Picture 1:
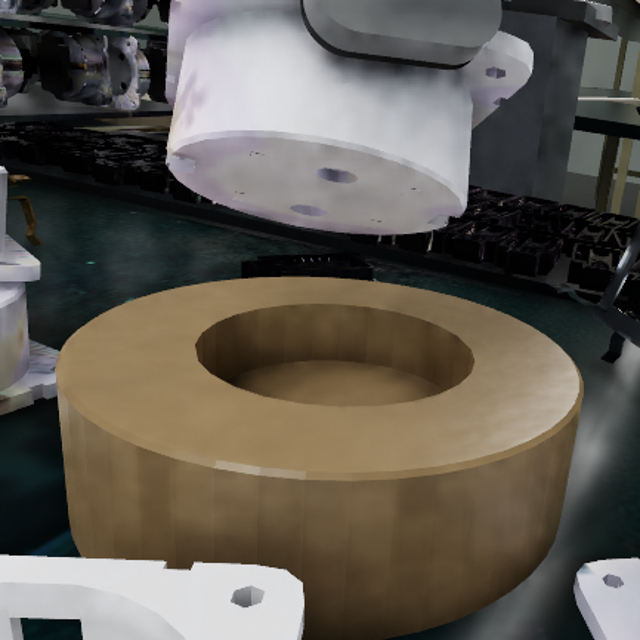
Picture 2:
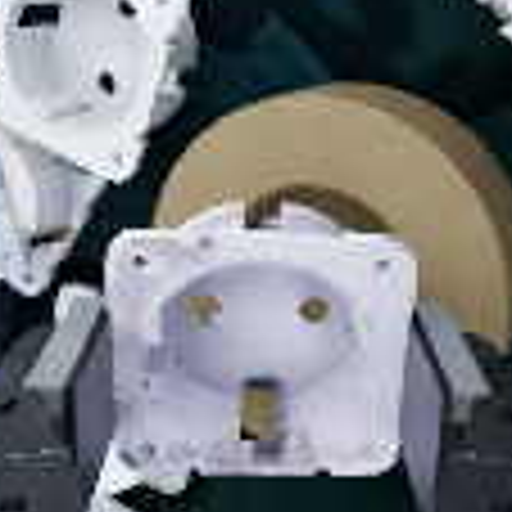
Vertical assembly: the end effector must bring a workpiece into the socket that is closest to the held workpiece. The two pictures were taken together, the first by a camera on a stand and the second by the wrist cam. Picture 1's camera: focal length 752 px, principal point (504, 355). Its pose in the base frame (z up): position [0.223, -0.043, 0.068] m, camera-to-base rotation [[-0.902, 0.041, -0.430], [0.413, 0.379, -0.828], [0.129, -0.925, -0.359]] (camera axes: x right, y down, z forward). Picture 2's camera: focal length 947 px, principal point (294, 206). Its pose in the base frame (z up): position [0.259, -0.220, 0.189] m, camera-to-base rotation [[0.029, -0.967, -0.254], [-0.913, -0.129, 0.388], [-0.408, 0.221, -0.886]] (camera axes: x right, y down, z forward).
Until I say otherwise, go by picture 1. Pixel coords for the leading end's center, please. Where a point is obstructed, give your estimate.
(321, 195)

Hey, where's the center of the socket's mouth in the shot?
(340, 347)

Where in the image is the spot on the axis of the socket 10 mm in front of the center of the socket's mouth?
(343, 286)

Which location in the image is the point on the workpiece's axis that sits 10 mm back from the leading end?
(329, 128)

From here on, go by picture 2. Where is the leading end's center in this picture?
(260, 304)

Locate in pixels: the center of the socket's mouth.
(313, 287)

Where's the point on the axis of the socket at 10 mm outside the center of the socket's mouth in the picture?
(293, 302)

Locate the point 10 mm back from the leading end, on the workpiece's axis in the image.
(259, 334)

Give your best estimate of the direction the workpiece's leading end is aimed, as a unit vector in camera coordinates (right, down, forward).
[-0.03, -0.41, 0.91]

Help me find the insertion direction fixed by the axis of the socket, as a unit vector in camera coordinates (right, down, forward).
[0.41, -0.22, 0.89]

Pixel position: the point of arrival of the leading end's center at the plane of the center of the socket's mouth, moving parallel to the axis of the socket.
(312, 267)

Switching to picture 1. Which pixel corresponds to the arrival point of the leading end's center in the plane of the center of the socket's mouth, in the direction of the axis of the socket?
(315, 349)

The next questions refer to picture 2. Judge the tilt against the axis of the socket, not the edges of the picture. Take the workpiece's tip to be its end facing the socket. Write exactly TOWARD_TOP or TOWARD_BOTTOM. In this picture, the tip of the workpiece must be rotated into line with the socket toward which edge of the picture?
TOWARD_BOTTOM

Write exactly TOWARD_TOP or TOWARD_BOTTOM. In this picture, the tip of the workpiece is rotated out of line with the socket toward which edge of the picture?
TOWARD_TOP

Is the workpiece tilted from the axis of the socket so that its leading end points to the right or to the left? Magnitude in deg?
25.3° left

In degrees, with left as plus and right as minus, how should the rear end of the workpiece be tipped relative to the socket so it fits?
+25.3°

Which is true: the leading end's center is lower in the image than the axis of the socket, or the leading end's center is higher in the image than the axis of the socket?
Higher

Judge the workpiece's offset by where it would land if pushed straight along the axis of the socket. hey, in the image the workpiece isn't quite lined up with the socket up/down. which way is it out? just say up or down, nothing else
up
